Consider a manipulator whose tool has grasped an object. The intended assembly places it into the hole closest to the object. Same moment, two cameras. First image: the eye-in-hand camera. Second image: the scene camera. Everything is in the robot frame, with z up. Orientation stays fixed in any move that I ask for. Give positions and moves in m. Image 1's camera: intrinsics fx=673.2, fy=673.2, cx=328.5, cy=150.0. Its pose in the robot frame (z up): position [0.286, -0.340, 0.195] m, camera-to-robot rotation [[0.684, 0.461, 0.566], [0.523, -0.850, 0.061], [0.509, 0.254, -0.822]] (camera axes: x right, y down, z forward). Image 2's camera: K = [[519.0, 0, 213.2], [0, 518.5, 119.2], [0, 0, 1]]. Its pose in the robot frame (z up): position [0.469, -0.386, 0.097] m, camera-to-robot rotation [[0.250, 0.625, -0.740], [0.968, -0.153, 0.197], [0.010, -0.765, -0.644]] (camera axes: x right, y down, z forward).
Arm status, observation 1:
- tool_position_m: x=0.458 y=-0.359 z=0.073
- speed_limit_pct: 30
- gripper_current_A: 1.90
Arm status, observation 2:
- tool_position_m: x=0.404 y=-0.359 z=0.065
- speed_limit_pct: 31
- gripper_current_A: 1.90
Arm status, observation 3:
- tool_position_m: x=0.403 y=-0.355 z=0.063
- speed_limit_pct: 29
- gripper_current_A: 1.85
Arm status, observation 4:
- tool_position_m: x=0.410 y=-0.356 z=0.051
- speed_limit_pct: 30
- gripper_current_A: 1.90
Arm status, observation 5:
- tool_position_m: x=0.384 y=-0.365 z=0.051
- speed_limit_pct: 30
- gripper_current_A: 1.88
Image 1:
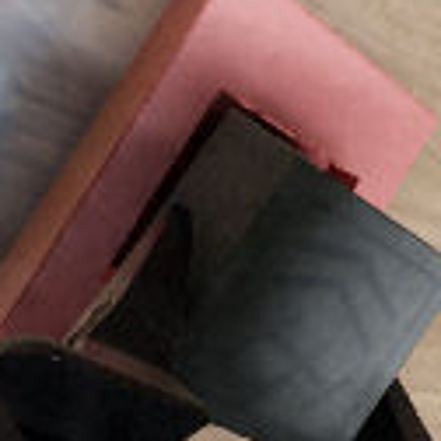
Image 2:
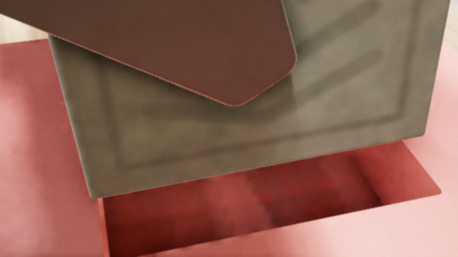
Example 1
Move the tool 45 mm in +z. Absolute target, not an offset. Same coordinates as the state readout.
x=0.384 y=-0.365 z=0.096
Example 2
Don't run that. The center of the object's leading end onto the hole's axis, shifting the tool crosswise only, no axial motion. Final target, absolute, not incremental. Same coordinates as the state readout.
x=0.385 y=-0.363 z=0.051
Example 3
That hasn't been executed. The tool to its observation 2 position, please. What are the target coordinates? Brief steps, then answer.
Now at x=0.384 y=-0.365 z=0.051
Move by x=0.020 y=0.006 z=0.014
x: 0.384 + 0.020 = 0.404
y: -0.365 + 0.006 = -0.359
z: 0.051 + 0.014 = 0.065
=> x=0.404 y=-0.359 z=0.065
